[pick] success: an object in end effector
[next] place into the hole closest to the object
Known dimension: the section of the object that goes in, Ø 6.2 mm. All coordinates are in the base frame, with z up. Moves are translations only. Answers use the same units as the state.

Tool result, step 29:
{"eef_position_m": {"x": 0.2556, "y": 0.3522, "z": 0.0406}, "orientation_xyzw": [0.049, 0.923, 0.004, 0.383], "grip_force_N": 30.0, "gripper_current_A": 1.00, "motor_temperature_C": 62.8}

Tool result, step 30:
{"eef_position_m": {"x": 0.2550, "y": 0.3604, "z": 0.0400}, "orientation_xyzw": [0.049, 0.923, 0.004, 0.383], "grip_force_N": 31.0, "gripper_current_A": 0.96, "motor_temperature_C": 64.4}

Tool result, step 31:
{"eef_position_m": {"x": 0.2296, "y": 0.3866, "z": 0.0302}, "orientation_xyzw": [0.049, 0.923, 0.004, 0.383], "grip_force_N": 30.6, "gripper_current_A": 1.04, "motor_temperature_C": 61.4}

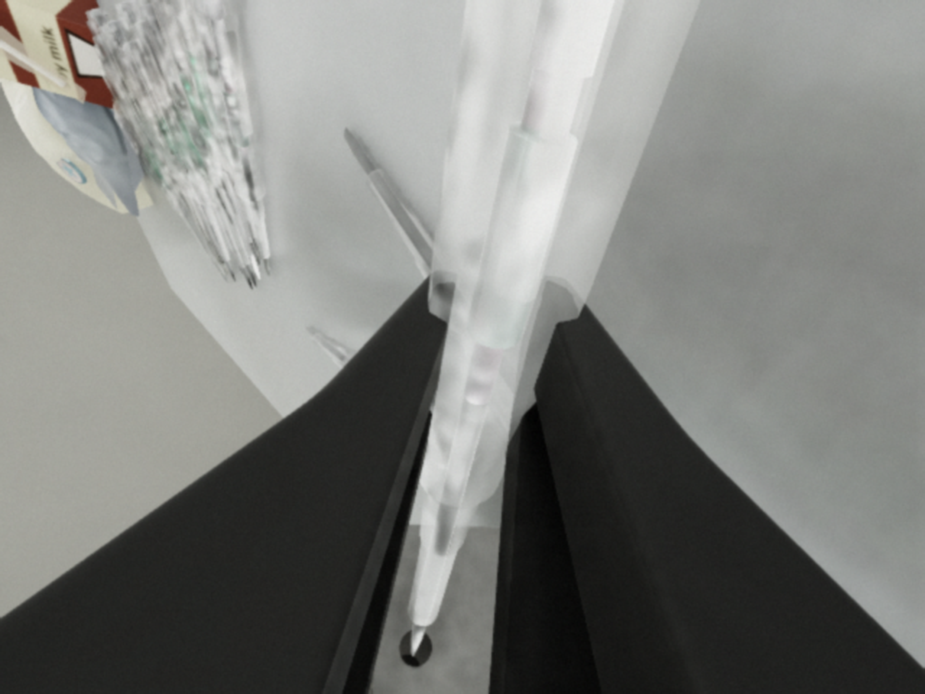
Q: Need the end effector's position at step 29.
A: {"x": 0.2556, "y": 0.3522, "z": 0.0406}
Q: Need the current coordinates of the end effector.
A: {"x": 0.2296, "y": 0.3866, "z": 0.0302}
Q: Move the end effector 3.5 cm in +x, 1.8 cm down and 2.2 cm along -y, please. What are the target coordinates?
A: {"x": 0.2646, "y": 0.3646, "z": 0.0122}
